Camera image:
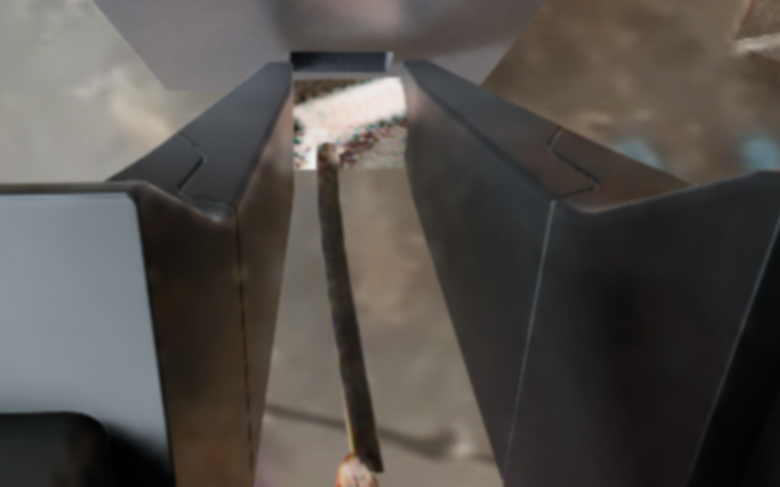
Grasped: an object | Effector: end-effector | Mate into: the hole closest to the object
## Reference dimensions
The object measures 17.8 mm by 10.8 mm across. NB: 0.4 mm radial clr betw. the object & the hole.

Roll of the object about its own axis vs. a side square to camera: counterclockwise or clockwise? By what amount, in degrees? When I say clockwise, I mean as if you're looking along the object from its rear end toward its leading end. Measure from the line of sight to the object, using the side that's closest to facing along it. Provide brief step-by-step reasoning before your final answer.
Across its leading end, its midline runs from (294,100) to (401,98)
Square to the camera, that would run from (294,101) to (401,98)
So it's rolled about 0°
So: 0°
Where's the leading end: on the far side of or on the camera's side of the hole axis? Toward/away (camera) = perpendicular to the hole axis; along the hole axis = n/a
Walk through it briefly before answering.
Leading end at (347,99), hole at (339,62)
Gap along the axis ≈ 8.7 mm
Pushed straight in, it lands at (347,50)
Its miss has a component of 11.8 px towards the camera
Scale that way ≈ 1.85 px/mm
Offset = 11.8 / 1.85 = 6.4 mm
So: camera's side
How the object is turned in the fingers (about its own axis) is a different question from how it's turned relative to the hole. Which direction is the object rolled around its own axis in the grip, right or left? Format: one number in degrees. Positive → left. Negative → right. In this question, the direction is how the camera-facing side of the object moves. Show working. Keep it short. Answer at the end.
Across its leading end, its midline runs from (294,100) to (401,98)
Square in the fingers, that would run from (294,98) to (401,101)
So it's rolled about 3° left
So: 3
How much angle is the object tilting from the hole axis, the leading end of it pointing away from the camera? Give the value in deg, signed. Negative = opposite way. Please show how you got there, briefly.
If it were straight, the object would be seen about 75° from end-on
It's seen about 49° from end-on
Its rear end leans 75 - 49 = 26° towards the camera, so its leading end points away from the camera
So: 26
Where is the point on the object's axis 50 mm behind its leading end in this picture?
(356,435)
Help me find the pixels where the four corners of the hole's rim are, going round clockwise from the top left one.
(286,51), (394,52), (387,72), (289,71)
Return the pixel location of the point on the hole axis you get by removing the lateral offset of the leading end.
(339,109)
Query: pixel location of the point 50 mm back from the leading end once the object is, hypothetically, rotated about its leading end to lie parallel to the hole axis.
(349,442)
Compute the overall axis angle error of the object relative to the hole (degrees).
26°
